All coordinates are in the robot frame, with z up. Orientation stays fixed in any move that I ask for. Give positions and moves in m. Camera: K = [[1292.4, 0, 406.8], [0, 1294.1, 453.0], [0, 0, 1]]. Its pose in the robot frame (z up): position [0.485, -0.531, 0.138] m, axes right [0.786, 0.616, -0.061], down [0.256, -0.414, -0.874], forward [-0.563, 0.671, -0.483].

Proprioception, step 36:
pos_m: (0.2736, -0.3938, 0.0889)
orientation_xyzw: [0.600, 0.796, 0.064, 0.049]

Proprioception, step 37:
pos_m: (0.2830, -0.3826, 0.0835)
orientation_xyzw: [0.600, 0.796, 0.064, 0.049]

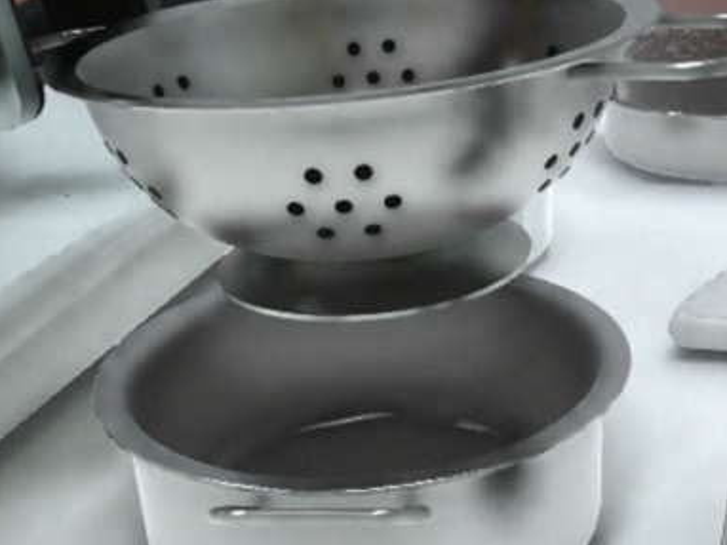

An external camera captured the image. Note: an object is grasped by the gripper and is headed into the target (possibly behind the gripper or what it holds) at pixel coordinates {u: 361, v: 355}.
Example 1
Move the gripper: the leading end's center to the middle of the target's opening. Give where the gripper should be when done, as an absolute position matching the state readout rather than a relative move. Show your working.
Now at (0.2830, -0.3826, 0.0835)
Move by (-0.0048, -0.0002, -0.0200)
x: 0.2830 - 0.0048 = 0.2782
y: -0.3826 - 0.0002 = -0.3828
z: 0.0835 - 0.0200 = 0.0635
Final answer: (0.2782, -0.3828, 0.0635)
